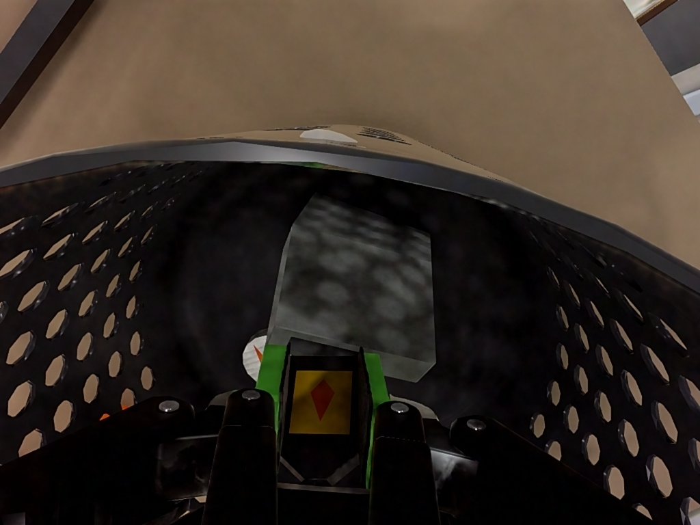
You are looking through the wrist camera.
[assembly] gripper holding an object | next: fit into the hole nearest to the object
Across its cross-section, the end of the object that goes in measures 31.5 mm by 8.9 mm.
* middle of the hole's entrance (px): (329, 352)
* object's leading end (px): (326, 361)
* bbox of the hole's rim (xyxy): [285, 336, 374, 366]
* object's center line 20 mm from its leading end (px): (322, 415)
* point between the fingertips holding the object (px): (323, 382)
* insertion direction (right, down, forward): [0.06, -0.77, 0.64]
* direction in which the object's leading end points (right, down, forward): [0.04, -0.76, 0.65]

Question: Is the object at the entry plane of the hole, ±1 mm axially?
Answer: no
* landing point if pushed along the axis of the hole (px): (329, 337)

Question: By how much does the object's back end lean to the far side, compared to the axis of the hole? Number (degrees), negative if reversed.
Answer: -1

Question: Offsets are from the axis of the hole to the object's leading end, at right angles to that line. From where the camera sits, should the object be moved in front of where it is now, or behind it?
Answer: behind

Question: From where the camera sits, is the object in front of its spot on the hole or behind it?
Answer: in front

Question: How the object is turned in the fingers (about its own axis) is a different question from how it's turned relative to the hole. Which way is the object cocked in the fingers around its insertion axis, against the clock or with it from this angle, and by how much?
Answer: Against the clock, 9°

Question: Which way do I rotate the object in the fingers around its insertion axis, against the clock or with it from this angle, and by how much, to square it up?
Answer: With the clock, 9°

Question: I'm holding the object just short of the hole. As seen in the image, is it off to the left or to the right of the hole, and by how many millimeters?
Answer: To the left, 0.7 mm

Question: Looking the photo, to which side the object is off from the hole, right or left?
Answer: Left

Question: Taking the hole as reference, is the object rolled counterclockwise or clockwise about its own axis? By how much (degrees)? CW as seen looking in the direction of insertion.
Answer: counterclockwise, 22 deg
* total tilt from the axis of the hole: 1 deg
